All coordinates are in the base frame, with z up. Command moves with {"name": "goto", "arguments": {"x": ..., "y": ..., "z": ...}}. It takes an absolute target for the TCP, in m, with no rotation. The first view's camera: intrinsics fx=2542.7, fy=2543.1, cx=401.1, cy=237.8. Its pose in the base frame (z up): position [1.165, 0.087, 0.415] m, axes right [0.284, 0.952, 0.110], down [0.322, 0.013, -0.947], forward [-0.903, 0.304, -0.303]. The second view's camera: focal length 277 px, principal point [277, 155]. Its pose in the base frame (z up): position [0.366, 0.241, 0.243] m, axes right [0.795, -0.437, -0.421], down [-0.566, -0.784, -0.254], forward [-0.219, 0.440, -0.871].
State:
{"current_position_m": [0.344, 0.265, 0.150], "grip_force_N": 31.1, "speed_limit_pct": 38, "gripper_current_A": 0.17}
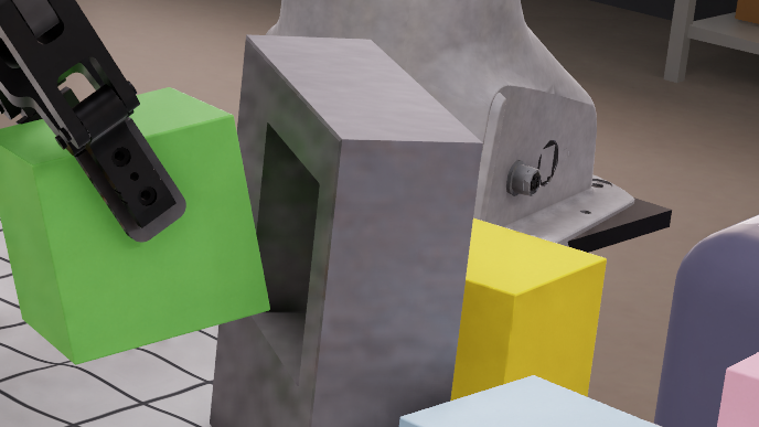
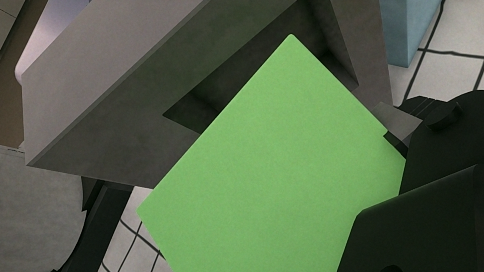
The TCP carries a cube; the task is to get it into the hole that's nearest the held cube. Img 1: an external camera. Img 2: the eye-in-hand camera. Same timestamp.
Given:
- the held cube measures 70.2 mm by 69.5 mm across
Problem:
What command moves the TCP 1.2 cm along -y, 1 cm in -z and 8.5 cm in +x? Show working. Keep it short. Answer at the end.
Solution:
Now at [0.344, 0.265, 0.150]
Move by [0.085, -0.012, -0.010]
x: 0.344 + 0.085 = 0.429
y: 0.265 - 0.012 = 0.253
z: 0.150 - 0.010 = 0.140
So: {"name": "goto", "arguments": {"x": 0.429, "y": 0.253, "z": 0.140}}
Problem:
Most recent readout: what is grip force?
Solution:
31.1 N
